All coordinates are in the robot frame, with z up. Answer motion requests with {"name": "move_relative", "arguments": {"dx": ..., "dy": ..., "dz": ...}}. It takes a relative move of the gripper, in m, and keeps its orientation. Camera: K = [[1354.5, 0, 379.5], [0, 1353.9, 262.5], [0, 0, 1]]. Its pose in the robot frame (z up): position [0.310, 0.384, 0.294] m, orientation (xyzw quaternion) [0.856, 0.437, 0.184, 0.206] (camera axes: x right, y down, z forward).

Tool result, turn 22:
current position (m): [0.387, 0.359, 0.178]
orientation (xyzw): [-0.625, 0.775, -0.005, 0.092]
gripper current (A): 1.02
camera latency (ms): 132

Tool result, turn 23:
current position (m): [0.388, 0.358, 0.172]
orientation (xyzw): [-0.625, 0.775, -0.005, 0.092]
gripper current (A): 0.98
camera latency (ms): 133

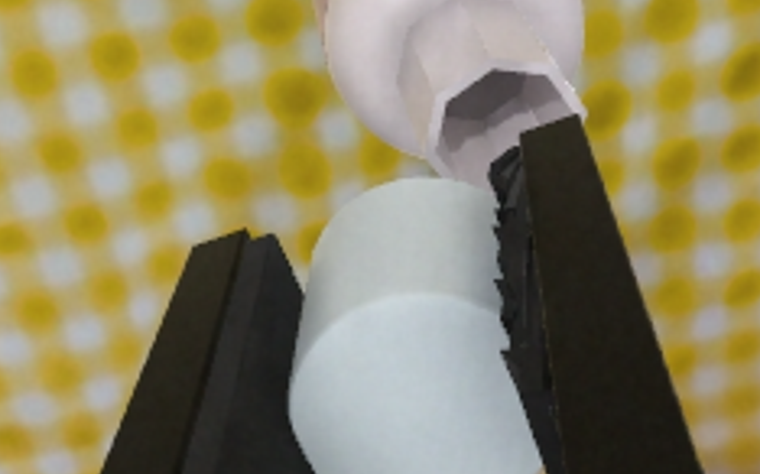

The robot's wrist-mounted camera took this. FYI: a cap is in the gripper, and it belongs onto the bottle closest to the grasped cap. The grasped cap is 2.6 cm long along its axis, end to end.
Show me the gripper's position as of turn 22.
[0.387, 0.359, 0.178]
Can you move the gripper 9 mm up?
{"name": "move_relative", "arguments": {"dx": 0.000, "dy": 0.000, "dz": 0.009}}
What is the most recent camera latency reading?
133 ms
